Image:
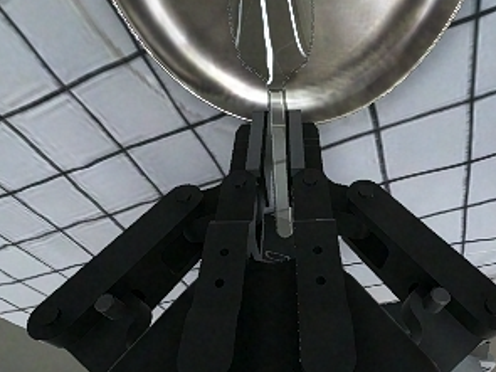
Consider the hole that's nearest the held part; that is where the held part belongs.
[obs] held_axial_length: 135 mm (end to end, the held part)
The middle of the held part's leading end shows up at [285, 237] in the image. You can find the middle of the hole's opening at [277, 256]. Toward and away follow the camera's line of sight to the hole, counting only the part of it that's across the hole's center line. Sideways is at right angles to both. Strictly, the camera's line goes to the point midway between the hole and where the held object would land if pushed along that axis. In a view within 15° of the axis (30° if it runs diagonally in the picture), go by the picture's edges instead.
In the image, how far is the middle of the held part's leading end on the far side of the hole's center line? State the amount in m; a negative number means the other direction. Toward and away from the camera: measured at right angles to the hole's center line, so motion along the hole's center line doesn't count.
0.0036
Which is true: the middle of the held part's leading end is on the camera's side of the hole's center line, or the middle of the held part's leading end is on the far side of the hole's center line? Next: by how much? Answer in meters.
0.0036 m to the far side
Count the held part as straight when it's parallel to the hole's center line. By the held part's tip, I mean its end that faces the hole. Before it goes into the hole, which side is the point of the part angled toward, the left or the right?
It's angled toward the right.
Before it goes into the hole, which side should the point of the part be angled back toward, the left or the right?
It should be angled back toward the left.
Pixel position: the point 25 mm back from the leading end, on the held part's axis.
[283, 204]
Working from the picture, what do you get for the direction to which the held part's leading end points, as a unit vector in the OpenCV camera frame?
[0.03, 0.74, 0.67]
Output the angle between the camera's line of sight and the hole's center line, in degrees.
41
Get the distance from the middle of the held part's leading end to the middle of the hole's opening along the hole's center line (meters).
0.0149
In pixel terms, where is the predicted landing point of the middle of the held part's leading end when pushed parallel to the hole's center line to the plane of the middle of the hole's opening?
[277, 252]
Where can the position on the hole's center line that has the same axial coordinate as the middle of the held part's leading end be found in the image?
[285, 242]
